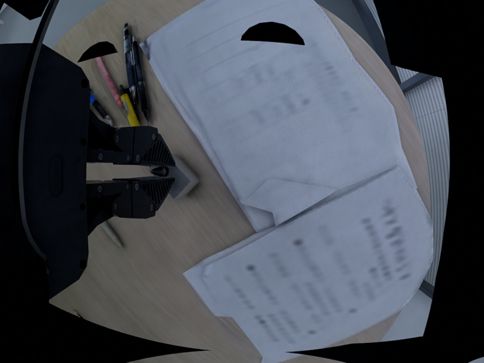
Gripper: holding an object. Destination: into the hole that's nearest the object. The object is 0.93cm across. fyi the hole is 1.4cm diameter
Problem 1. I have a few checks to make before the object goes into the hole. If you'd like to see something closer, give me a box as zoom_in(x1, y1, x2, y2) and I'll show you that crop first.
zoom_in(110, 120, 210, 220)
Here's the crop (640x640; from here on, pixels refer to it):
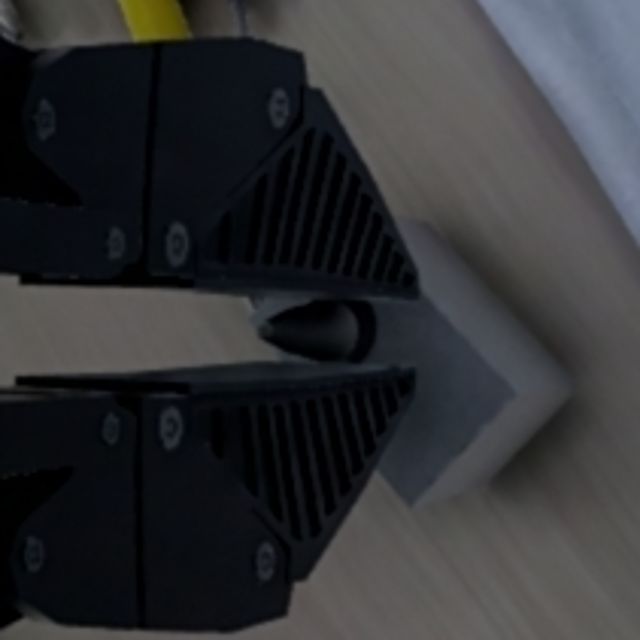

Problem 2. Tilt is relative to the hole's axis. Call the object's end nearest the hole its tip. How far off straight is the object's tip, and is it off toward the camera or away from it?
3°, toward the camera

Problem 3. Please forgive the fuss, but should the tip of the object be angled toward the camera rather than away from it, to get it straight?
No

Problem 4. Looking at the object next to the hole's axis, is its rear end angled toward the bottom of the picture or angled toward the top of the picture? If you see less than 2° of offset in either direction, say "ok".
ok

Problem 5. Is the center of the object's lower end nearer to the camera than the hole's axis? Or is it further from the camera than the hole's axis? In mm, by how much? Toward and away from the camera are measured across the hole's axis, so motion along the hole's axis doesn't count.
Nearer, 6.4 mm

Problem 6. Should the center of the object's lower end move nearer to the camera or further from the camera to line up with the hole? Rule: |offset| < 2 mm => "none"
Further
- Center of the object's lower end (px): (331, 331)
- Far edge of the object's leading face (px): (305, 331)
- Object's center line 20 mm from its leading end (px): (263, 330)
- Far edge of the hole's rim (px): (301, 327)
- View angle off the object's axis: 29°
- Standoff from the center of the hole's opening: 15.9 mm
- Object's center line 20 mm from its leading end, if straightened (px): (269, 330)
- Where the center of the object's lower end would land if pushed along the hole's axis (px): (373, 331)
